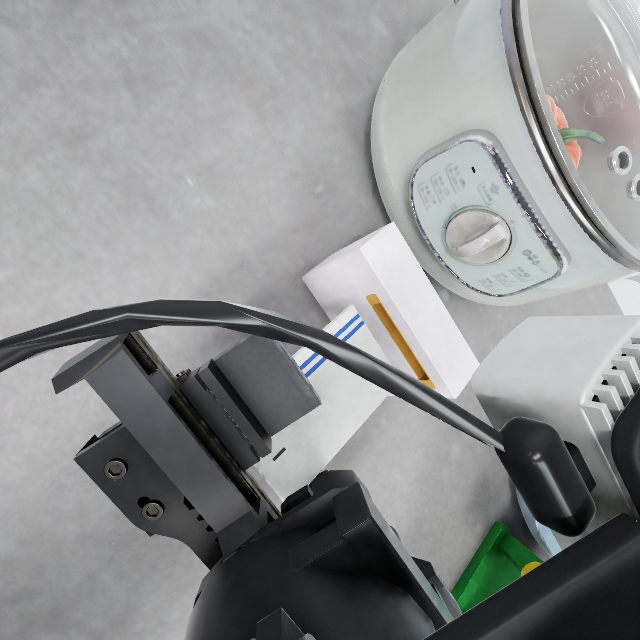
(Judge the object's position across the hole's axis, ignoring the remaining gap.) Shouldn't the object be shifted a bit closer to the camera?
No
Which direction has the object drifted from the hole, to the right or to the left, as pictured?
It has drifted to the left.
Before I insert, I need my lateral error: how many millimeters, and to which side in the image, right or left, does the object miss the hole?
11 mm, left
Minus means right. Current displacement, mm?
11 mm
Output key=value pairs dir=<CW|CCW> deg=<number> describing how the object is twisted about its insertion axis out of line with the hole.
dir=CW deg=2
